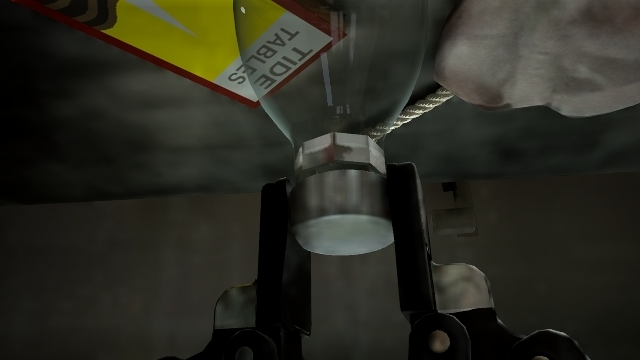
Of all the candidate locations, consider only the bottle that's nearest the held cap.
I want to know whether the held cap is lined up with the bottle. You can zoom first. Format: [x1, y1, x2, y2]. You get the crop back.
[270, 140, 430, 300]
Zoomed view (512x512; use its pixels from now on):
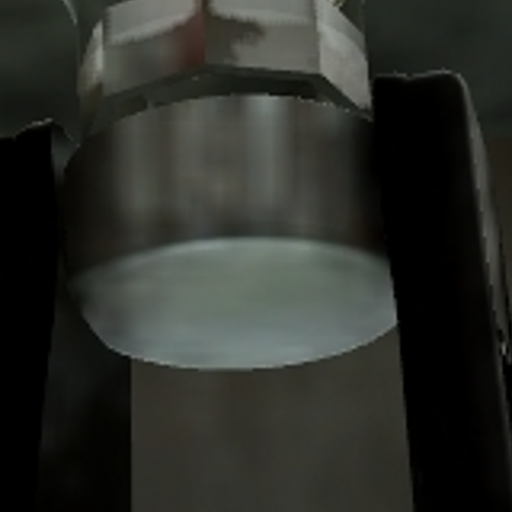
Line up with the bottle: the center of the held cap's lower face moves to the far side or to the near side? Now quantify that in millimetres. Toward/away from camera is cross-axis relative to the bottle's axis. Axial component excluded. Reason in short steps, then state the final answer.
Leading end at (235, 180), bottle at (224, 135)
Gap along the axis ≈ 3.0 mm
Pushed straight on, it lands at (233, 149)
Its miss has a component of 14.7 px to the far side
Scale that way ≈ 5.31 px/mm
Offset = 14.7 / 5.31 = 2.8 mm
So: Near side, 2.8 mm
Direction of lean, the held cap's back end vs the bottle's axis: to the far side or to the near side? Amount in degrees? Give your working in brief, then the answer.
If it were straight, the held cap would be seen about 64° from end-on
It's seen about 63° from end-on
Its back end leans 64 - 63 = 1° to the near side, so its leading end points to the far side
So: Near side, 1°
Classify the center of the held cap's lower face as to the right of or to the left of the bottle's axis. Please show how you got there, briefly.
Leading end at (235, 180), bottle at (224, 135)
Gap along the axis ≈ 3.0 mm
Pushed straight on, it lands at (233, 149)
Its miss has a component of 8.3 px right
Scale that way ≈ 11.72 px/mm
Offset = 8.3 / 11.72 = 0.7 mm
So: Right
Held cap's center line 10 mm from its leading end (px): (240, 288)
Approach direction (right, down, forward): [-0.02, -0.89, 0.46]
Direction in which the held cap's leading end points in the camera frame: [-0.02, -0.87, 0.49]
